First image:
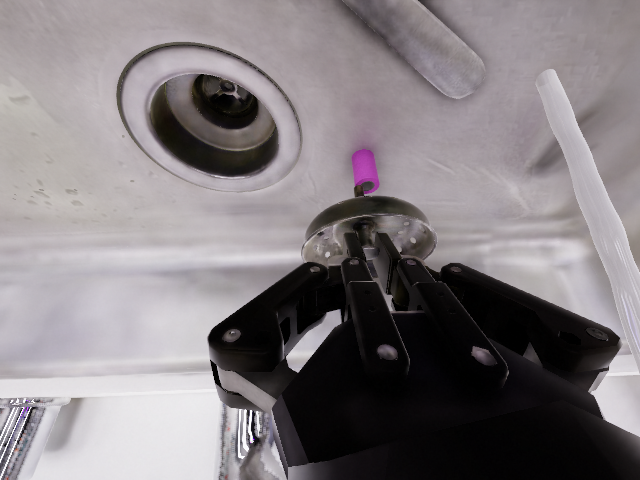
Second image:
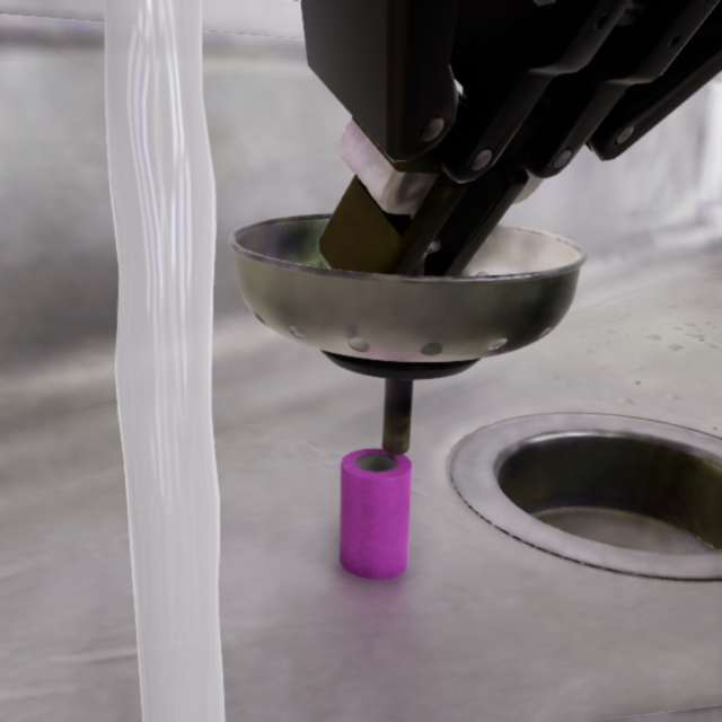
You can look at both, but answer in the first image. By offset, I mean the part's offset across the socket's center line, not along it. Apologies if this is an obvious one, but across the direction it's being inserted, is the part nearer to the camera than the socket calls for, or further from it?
nearer

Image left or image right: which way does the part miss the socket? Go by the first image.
Image left

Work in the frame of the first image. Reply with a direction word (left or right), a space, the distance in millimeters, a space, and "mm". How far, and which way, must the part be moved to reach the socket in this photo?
right 6.2 mm

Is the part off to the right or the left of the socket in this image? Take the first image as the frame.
The left
